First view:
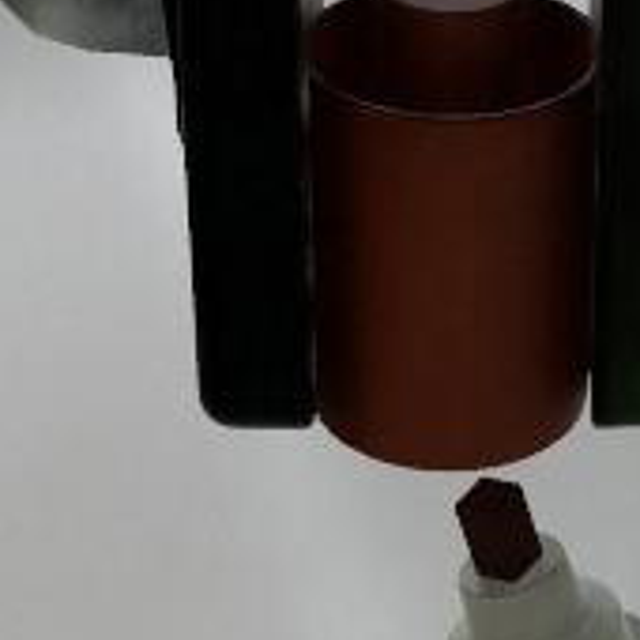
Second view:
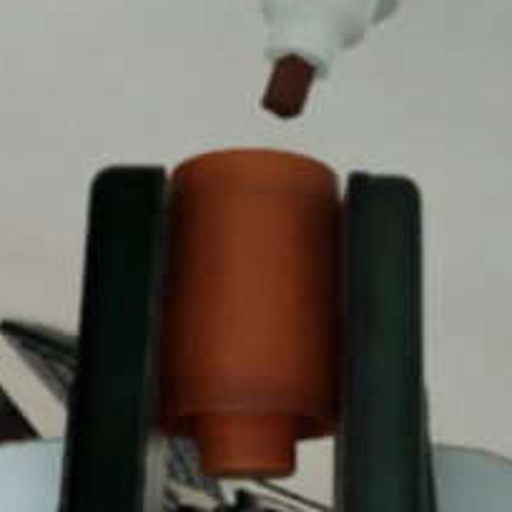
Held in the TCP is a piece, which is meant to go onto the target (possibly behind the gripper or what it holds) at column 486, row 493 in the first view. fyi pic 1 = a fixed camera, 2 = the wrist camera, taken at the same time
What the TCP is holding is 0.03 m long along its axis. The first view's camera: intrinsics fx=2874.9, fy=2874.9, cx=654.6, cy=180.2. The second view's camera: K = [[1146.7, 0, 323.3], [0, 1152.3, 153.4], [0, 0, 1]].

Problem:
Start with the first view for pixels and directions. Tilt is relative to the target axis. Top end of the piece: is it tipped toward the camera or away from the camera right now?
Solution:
toward
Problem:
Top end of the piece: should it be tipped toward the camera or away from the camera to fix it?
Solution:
away
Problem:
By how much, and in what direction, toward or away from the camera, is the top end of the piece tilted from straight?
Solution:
4° toward the camera
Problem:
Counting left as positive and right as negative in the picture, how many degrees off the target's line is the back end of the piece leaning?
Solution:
-16°
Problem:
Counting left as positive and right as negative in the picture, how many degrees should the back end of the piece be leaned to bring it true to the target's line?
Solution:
16°
